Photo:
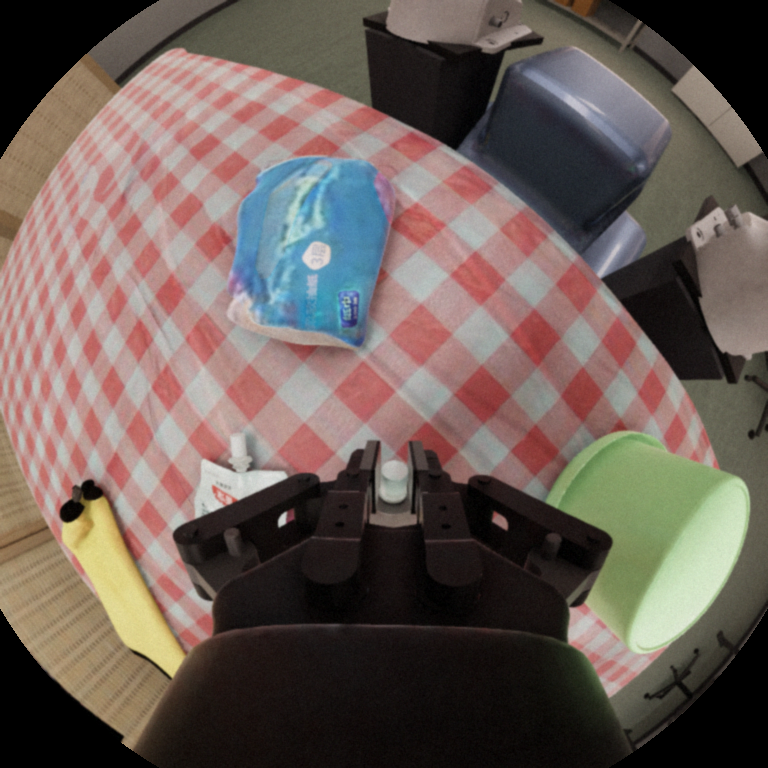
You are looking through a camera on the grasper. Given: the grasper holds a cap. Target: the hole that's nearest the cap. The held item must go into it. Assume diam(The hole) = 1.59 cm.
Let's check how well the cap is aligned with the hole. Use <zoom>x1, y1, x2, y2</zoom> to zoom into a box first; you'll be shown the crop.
<zoom>340, 430, 440, 530</zoom>
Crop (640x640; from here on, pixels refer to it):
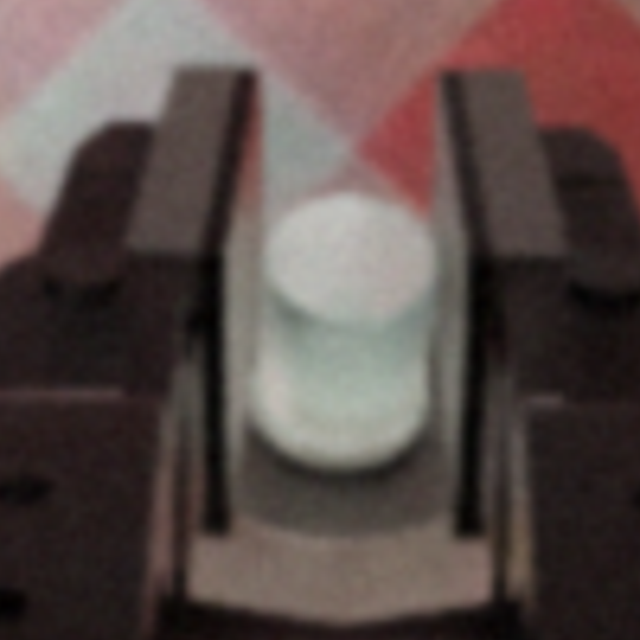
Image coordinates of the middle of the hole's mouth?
[342, 414]
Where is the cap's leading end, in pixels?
[339, 400]
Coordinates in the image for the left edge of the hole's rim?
[247, 410]
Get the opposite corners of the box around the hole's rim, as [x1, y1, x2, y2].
[247, 349, 436, 482]
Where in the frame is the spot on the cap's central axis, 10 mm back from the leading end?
[345, 326]
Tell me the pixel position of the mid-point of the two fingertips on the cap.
[347, 213]
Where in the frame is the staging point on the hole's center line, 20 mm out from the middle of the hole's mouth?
[349, 238]
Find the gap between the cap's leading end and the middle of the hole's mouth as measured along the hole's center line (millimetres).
1.0
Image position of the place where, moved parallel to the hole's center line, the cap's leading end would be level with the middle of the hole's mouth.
[338, 408]
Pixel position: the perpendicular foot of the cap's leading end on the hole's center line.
[342, 405]
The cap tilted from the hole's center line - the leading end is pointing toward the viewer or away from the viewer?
Away
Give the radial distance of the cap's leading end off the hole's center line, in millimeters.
0.7
